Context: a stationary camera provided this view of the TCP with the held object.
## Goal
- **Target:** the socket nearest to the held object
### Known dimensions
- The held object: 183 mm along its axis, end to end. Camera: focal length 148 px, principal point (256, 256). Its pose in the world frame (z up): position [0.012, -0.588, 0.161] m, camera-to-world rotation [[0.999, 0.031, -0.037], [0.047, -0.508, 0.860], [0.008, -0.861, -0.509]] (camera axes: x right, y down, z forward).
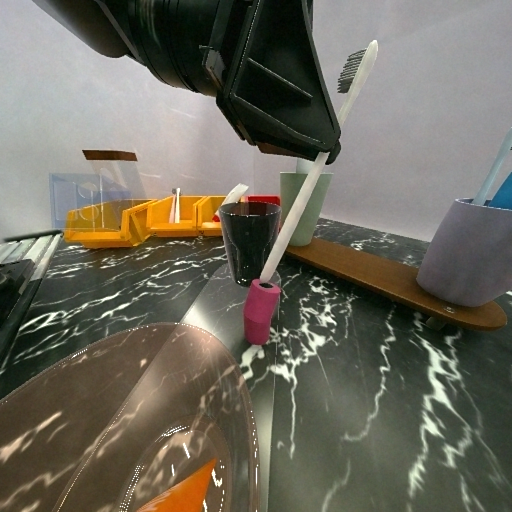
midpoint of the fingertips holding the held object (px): (343, 132)
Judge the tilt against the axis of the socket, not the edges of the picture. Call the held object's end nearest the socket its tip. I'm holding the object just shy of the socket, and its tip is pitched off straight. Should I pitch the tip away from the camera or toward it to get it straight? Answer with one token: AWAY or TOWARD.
TOWARD
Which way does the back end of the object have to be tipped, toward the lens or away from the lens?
Away from the lens
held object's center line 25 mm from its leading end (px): (274, 259)
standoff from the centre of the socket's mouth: 2.3 mm
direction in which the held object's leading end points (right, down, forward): [-0.38, 0.89, 0.25]
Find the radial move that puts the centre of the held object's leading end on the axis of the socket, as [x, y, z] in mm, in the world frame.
[3.7, -1.0, -0.7]
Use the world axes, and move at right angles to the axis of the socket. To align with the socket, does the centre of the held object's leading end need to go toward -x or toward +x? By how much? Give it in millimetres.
3.7 mm +x
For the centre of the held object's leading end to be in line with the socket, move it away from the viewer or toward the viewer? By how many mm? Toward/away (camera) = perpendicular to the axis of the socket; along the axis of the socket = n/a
Hard to tell from this view: somewhere between 4.0 mm toward and 9.0 mm away. A closer look or another angle would help.
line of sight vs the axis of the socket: 72°
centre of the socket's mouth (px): (266, 285)
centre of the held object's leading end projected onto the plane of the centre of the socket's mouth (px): (262, 284)
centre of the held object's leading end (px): (263, 282)
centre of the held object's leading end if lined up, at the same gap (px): (267, 283)
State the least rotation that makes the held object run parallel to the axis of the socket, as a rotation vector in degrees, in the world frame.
[-6, -5, 4]
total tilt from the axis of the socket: 8°
